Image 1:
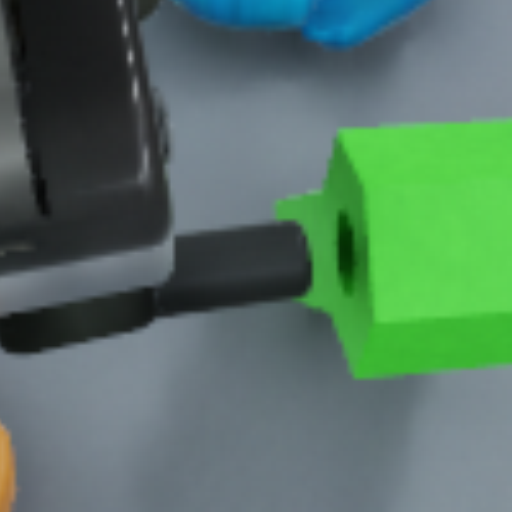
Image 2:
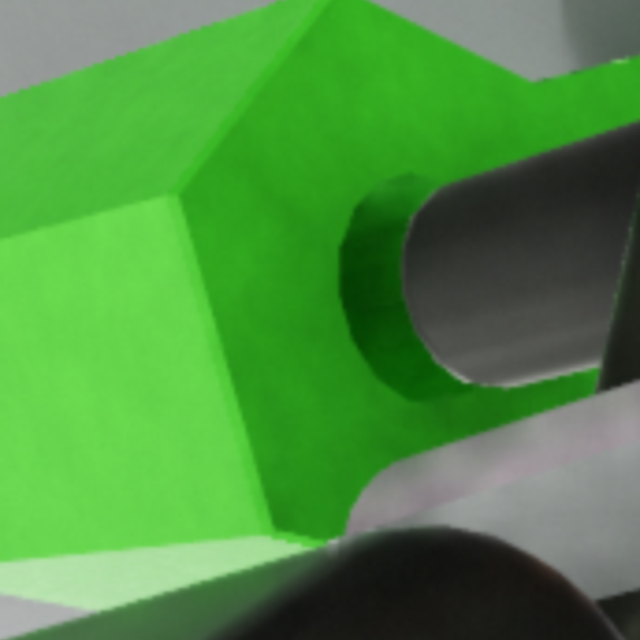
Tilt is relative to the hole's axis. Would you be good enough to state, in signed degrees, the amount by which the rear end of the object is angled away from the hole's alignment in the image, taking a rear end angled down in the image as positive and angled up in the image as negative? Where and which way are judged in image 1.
+4°

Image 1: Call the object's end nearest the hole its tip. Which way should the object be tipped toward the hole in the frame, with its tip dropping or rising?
dropping

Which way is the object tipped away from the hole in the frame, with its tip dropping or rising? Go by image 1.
rising

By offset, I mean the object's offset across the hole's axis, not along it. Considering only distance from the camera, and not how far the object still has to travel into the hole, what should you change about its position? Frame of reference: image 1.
Move it farther from the camera

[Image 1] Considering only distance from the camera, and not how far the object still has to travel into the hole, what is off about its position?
It is too close to the camera
